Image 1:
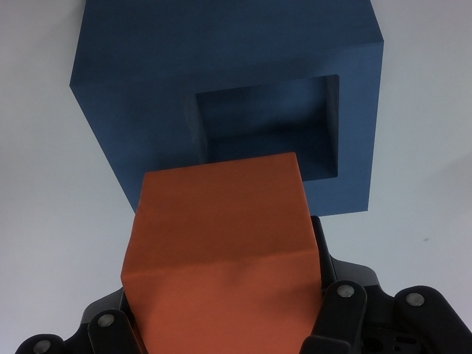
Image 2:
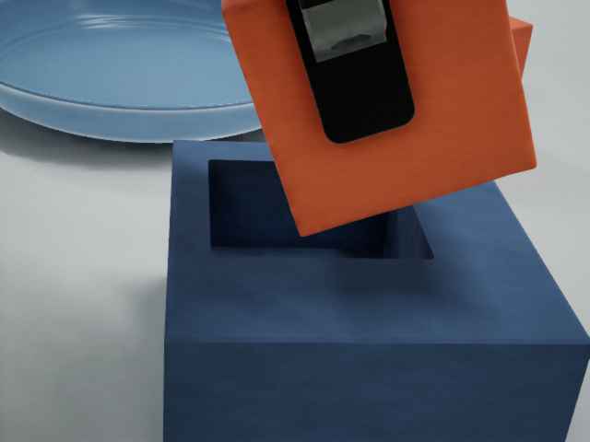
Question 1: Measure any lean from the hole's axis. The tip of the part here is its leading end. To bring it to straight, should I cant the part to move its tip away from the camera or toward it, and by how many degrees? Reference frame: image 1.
Tip toward the camera, 20°
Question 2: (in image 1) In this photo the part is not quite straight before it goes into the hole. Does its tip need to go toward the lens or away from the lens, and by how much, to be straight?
Toward the lens, 20°
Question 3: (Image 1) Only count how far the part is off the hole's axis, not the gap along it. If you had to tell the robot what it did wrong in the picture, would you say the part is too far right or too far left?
I'd say it's too far left.
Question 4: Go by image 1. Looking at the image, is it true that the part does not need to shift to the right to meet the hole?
No
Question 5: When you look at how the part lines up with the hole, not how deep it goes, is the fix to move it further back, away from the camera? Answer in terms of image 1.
No
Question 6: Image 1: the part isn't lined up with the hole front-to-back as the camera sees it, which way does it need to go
forward, toward the camera
